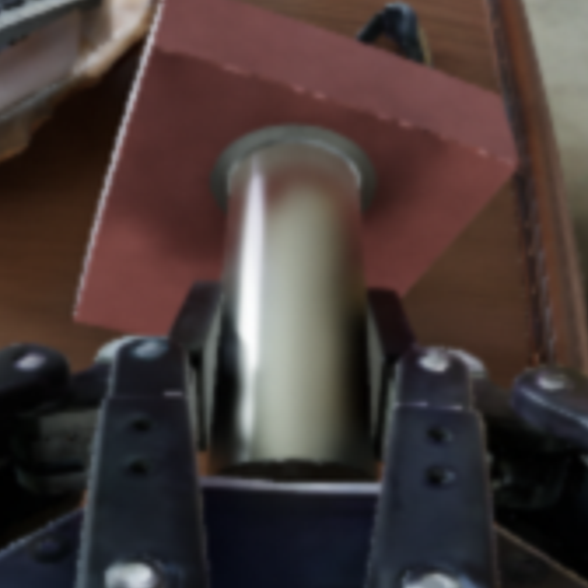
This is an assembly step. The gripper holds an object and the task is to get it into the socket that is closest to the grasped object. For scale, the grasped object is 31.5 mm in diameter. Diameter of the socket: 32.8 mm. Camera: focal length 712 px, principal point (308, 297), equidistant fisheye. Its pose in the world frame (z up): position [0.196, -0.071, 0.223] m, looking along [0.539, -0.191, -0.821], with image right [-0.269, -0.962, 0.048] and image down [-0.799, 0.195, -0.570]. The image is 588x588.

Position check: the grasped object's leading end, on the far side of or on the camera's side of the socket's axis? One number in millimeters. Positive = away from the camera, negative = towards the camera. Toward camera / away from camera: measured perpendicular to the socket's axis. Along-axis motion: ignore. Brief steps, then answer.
Leading end at (294, 191), socket at (293, 186)
Gap along the axis ≈ 1.8 mm
Pushed straight in, it lands at (294, 186)
Its miss has a component of 0.6 px towards the camera
Scale that way ≈ 2.79 px/mm
Offset = 0.6 / 2.79 = 0.2 mm
=> -0.2

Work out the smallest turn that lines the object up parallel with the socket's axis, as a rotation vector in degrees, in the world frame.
[-1, -2, 1]

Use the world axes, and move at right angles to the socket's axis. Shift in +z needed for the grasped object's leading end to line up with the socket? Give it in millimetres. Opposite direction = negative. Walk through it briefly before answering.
Move right ≈ -0.3 mm, along [-0.26, -0.97, 0.03]
Move away from the camera ≈ 0.2 mm, along [-0.01, -0.03, -1.00]
z: -0.3 × 0.03 + 0.2 × -1.0 = -0.2 mm
=> -0.2

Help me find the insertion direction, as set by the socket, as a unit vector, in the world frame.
[0.97, -0.26, 0.00]
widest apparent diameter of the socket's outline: 133 px
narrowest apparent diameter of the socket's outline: 91 px
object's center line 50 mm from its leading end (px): (293, 366)
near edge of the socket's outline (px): (293, 137)
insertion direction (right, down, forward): [-0.01, -0.82, 0.57]
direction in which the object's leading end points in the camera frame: [-0.01, -0.80, 0.60]
